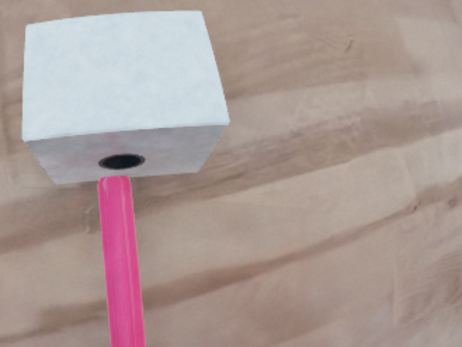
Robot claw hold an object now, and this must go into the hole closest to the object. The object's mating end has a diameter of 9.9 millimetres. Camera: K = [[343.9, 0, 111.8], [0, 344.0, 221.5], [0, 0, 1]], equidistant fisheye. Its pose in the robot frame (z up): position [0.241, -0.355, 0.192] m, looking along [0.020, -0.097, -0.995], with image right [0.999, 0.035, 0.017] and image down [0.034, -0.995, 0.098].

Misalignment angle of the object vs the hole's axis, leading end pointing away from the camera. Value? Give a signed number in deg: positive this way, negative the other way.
-11

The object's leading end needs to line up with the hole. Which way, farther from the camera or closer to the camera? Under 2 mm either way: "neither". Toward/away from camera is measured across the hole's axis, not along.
Farther

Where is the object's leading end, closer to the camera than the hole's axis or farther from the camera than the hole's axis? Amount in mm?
Closer, 6.2 mm

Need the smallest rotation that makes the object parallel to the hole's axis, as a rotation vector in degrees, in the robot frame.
[-11, -1, -1]

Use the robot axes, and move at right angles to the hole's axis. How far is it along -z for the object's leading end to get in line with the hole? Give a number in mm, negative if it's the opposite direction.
+5.8

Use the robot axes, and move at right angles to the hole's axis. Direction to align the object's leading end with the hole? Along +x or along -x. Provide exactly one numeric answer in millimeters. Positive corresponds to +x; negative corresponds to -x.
+3.2

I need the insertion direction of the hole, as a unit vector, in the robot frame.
[-0.11, 0.96, -0.26]

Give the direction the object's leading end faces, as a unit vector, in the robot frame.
[-0.12, 0.99, -0.08]

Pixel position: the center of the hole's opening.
(121,162)

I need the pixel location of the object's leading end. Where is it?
(113,177)

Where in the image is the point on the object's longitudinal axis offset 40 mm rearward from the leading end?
(125,314)

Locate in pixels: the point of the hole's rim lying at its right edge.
(141,160)

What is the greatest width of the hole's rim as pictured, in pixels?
39 px

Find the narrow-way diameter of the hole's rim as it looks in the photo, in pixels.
13 px

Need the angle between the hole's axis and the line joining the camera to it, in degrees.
71°

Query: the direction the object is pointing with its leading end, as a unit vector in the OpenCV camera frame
[-0.09, -1.00, -0.02]

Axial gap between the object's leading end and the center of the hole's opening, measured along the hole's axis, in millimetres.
6.5 mm

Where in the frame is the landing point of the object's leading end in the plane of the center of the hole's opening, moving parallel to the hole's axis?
(111,156)

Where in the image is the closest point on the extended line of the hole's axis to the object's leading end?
(123,182)
